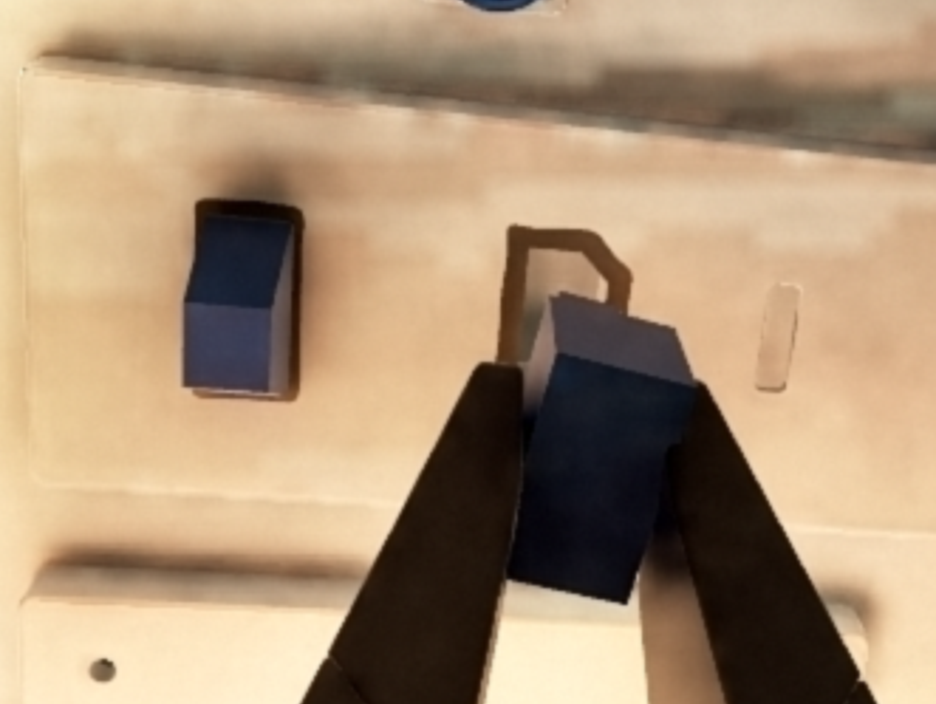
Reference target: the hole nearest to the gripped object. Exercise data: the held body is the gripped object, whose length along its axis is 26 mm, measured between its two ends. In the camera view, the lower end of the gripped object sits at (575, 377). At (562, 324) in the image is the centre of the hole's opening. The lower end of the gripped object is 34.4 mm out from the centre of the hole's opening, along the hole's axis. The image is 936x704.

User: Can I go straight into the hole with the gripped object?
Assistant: No. Shift the gripped object 6 mm farther from the camera. Then guide it straight in.
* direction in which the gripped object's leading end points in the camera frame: [-0.14, -0.37, 0.92]
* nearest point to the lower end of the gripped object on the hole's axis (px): (580, 428)
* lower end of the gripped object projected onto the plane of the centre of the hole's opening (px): (559, 280)
